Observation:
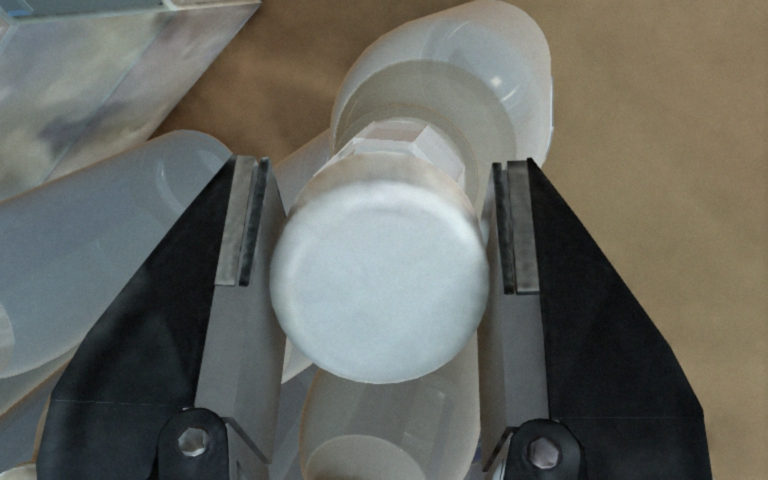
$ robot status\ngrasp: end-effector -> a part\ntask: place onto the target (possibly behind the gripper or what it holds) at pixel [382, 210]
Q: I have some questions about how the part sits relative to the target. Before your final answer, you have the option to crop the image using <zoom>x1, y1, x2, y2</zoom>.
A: <zoom>210, 100, 570, 460</zoom>
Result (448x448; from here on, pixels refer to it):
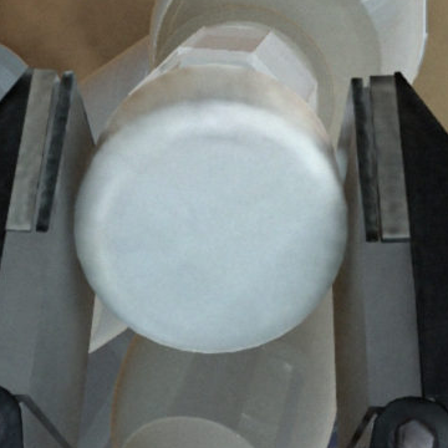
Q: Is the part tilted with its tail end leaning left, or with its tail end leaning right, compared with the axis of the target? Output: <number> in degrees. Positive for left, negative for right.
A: -11
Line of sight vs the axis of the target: 23 degrees
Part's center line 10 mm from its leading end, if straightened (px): (195, 212)
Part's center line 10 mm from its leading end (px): (211, 212)
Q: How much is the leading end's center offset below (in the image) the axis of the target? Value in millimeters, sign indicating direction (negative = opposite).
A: 3
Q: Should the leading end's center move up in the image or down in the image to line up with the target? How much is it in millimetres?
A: 3 mm up
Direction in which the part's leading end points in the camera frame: [0.03, -0.35, 0.94]
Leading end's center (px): (214, 182)
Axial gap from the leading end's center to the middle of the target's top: 9 mm
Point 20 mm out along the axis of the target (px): (175, 191)
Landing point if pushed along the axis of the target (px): (229, 159)
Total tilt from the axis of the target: 11 degrees
